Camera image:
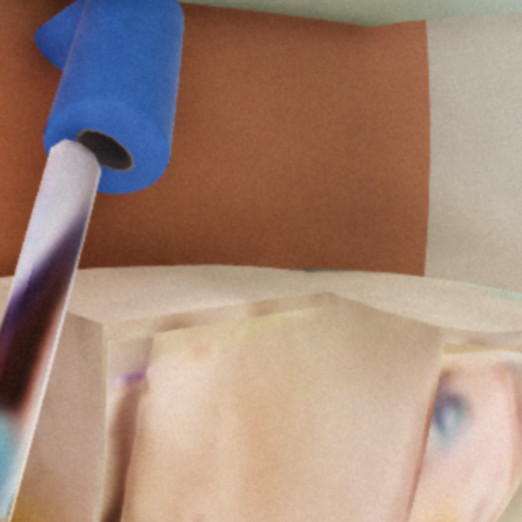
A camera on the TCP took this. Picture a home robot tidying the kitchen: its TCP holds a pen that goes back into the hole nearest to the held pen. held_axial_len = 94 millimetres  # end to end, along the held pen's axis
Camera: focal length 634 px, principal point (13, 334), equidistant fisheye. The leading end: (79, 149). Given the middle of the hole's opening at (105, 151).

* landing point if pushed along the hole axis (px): (80, 142)

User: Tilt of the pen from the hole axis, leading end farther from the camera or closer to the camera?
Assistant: closer

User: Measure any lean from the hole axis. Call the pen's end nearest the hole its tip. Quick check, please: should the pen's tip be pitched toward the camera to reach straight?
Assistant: No
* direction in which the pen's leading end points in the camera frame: [0.26, -0.94, 0.22]
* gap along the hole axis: 1 mm

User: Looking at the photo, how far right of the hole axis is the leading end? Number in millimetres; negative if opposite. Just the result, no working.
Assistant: -4

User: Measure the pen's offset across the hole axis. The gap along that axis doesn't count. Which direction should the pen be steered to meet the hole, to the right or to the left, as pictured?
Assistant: It should be steered to the right.

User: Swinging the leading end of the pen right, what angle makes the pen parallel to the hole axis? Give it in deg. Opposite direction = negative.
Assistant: 0
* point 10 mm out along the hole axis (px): (95, 196)
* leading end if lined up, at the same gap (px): (104, 157)
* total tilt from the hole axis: 15 deg
